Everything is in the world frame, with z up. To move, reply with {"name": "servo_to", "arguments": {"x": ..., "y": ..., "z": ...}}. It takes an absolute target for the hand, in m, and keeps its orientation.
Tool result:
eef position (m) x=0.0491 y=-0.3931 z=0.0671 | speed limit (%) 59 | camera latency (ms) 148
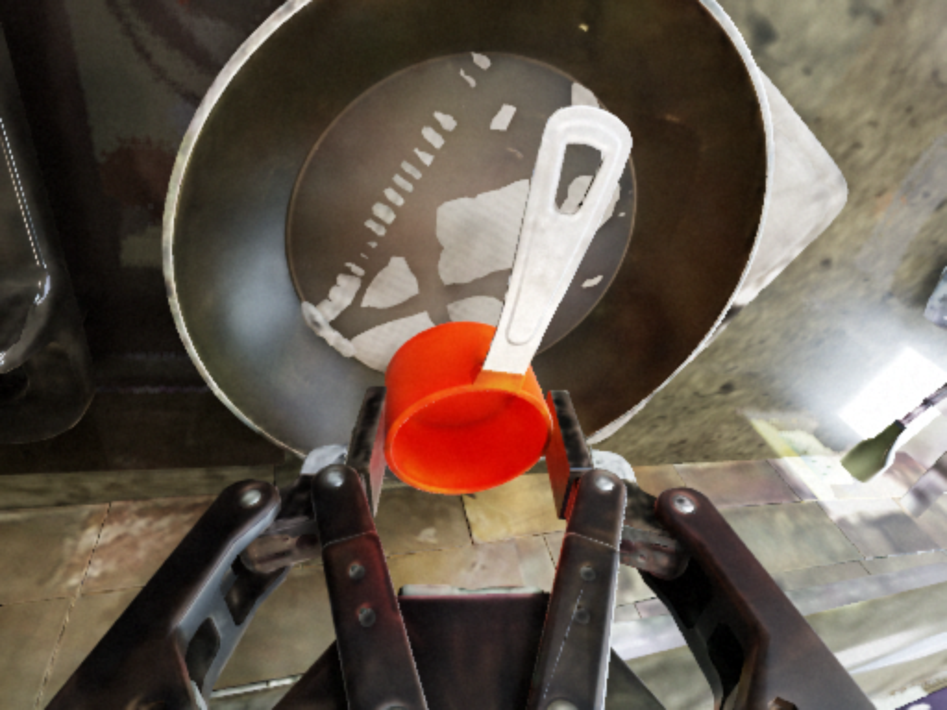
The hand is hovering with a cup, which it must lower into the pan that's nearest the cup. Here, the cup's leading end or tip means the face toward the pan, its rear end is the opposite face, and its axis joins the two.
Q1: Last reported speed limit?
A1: 59%

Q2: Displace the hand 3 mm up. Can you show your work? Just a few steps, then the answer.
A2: Now at x=0.0491 y=-0.3931 z=0.0671
Move by x=0.0000 y=0.0000 z=0.0030
x: 0.0491 + 0.0000 = 0.0491
y: -0.3931 + 0.0000 = -0.3931
z: 0.0671 + 0.0030 = 0.0701
Answer: {"name": "servo_to", "arguments": {"x": 0.0491, "y": -0.3931, "z": 0.0701}}

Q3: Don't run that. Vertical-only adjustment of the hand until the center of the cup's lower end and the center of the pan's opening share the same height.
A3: {"name": "servo_to", "arguments": {"x": 0.0491, "y": -0.3931, "z": 0.0598}}
